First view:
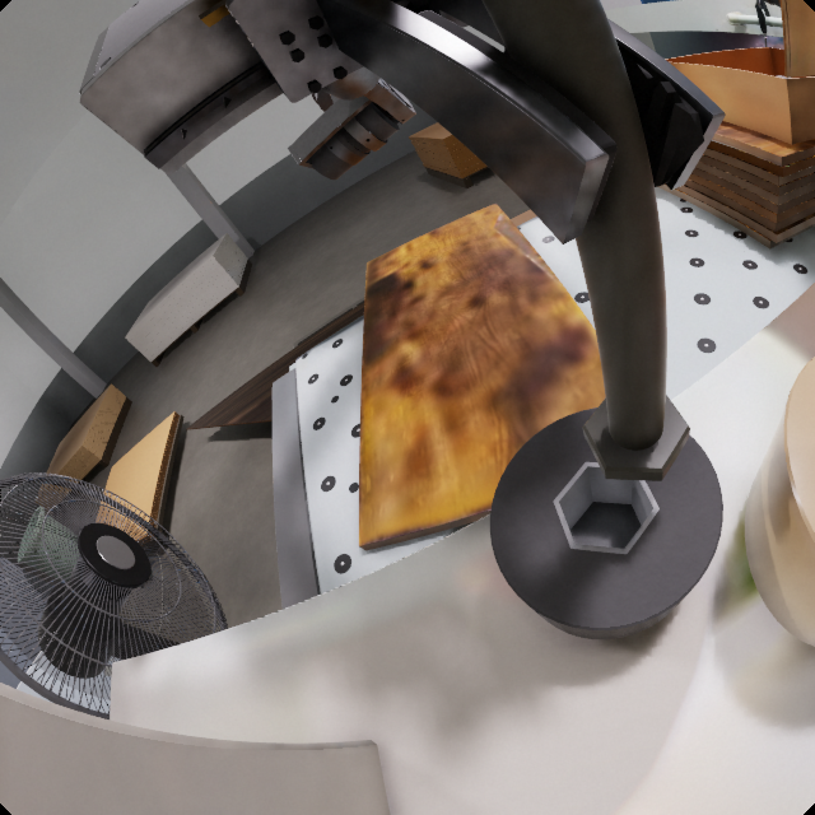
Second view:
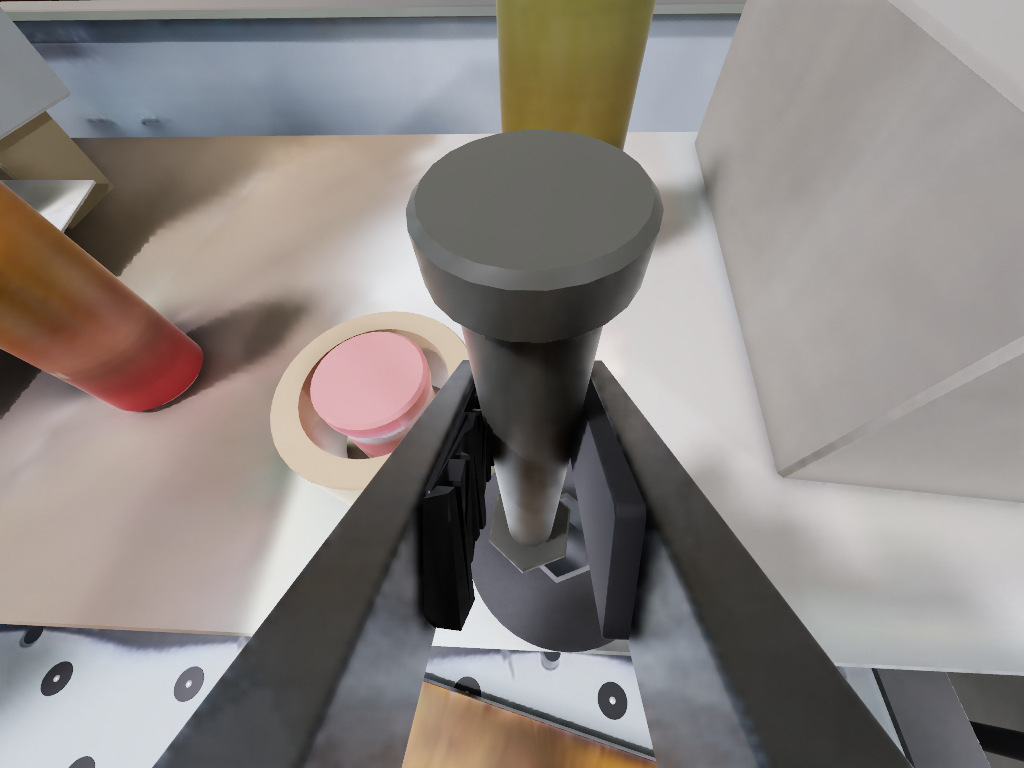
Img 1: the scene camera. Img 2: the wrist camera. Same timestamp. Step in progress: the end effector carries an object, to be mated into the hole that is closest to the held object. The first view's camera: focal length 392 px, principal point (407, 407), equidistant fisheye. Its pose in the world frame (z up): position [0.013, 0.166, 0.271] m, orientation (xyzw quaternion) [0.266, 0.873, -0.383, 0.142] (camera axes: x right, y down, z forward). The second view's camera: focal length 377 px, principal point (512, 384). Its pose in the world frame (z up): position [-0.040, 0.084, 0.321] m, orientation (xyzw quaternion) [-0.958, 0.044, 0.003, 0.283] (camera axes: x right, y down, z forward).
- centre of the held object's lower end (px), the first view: (636, 438)
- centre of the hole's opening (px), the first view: (605, 505)
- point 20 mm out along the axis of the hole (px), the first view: (603, 480)
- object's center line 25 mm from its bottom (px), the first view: (634, 386)
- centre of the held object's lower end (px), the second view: (530, 527)
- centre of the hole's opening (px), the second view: (561, 535)
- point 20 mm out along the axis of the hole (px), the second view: (565, 525)
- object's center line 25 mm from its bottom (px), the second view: (531, 511)
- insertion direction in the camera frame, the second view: [0.03, 0.54, 0.84]
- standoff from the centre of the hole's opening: 26.9 mm
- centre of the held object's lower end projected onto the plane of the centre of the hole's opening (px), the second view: (529, 540)
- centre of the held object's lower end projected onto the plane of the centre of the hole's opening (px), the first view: (635, 478)
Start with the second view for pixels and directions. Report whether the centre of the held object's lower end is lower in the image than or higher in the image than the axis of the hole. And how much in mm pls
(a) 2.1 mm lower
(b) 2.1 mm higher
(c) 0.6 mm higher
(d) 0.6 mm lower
a
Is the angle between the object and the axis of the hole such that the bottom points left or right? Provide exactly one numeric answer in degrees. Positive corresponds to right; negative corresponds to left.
0
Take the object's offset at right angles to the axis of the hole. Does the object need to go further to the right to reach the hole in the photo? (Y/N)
Y
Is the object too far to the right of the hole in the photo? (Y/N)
N
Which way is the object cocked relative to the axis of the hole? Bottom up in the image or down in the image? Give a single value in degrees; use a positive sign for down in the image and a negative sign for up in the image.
-1
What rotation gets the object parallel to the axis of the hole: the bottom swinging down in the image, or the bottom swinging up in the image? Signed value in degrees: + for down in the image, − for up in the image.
1
